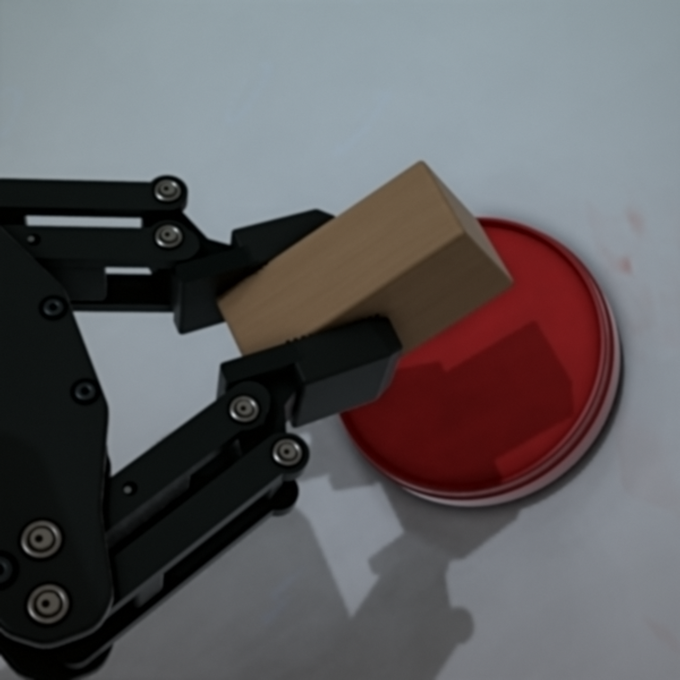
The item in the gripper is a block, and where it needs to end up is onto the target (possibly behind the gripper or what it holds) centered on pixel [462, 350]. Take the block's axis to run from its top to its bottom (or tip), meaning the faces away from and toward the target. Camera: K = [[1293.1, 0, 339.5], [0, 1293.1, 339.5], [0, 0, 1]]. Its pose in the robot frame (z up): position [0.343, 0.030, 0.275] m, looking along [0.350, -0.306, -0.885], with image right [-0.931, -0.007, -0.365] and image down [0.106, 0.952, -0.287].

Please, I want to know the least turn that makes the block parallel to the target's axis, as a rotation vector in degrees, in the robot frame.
[1, -3, 0]
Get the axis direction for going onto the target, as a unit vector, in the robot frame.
[0.00, 0.00, -1.00]
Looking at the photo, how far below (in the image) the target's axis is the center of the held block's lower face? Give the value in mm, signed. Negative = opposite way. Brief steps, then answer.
Bottom at (397, 314), target at (462, 350)
Gap along the axis ≈ 39.7 mm
Pushed straight on, it lands at (456, 369)
Its miss has a component of 18.0 px toward the bottom of the picture
Scale that way ≈ 4.36 px/mm
Offset = 18.0 / 4.36 = 4.1 mm
Answer: 4.1
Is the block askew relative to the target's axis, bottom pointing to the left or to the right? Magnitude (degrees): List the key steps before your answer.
Bottom at (397, 314)
20 mm back along its center line: (356, 283)
If it were straight, that would be at (361, 280)
The difference has a component of 4.7 px to the left
At about 5.29 px/mm, that's 4.7 / 5.29 = 0.9 mm
Its top leans asin(0.9 / 20) = 3° that way, so its bottom points to the right
Answer: right, 3°
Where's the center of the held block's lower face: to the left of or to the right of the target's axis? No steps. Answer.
left
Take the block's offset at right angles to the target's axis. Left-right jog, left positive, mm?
-1.5 mm
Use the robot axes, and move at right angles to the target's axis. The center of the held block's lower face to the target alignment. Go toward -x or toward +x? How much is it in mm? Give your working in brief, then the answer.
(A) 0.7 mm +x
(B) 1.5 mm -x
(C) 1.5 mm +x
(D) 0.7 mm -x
Move to the right ≈ 1.5 mm, along [-1.00, -0.01, 0.00]
Move toward the bottom of the picture ≈ -4.1 mm, along [-0.01, 1.00, 0.00]
x: 1.5 × -1.0 + -4.1 × -0.01 = -1.5 mm
Answer: B
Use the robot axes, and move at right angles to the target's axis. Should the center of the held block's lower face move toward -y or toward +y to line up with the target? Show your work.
Move to the right ≈ 1.5 mm, along [-1.00, -0.01, 0.00]
Move toward the bottom of the picture ≈ -4.1 mm, along [-0.01, 1.00, 0.00]
y: 1.5 × -0.01 + -4.1 × 1.0 = -4.1 mm
Answer: -y
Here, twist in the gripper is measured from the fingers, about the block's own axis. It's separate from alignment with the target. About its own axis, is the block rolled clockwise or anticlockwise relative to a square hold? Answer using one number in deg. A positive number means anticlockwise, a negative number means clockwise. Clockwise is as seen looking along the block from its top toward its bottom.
1
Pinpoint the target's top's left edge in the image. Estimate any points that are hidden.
(328, 366)
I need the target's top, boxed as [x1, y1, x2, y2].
[328, 217, 606, 493]
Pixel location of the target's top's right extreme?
(607, 334)
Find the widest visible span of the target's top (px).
289 px
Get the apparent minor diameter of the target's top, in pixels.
264 px
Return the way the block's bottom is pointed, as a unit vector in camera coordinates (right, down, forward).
[0.41, 0.26, 0.88]
